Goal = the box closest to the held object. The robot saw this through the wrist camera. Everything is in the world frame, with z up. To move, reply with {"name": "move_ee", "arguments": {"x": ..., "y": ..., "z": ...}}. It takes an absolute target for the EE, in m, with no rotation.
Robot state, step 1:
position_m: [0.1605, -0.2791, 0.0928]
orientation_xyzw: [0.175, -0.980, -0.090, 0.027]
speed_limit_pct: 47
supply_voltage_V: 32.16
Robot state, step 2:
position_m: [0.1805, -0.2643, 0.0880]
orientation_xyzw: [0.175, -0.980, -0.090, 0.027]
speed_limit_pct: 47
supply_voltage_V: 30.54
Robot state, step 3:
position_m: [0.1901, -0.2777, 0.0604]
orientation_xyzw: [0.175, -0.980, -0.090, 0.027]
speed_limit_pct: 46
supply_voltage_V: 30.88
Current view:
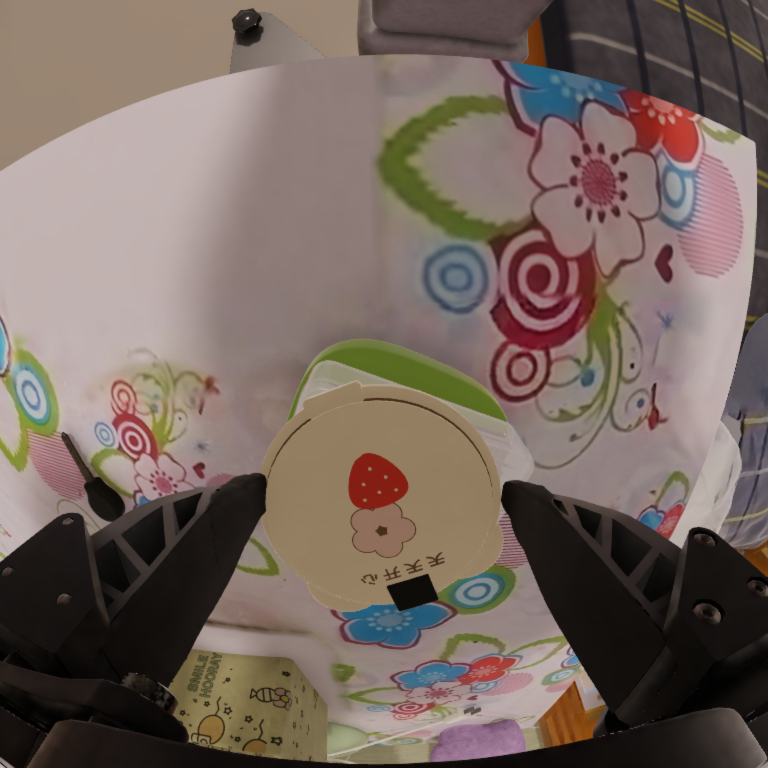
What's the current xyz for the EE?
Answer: [0.1901, -0.2777, 0.0604]
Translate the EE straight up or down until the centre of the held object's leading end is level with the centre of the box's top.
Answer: {"name": "move_ee", "arguments": {"x": 0.1901, "y": -0.2777, "z": 0.0481}}
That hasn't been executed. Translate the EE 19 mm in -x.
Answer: {"name": "move_ee", "arguments": {"x": 0.1711, "y": -0.2777, "z": 0.0604}}
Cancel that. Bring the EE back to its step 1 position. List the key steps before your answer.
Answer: Now at [0.1901, -0.2777, 0.0604]
Move by [-0.0296, -0.0014, 0.0324]
x: 0.1901 - 0.0296 = 0.1605
y: -0.2777 - 0.0014 = -0.2791
z: 0.0604 + 0.0324 = 0.0928
So: {"name": "move_ee", "arguments": {"x": 0.1605, "y": -0.2791, "z": 0.0928}}
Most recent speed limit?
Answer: 46%
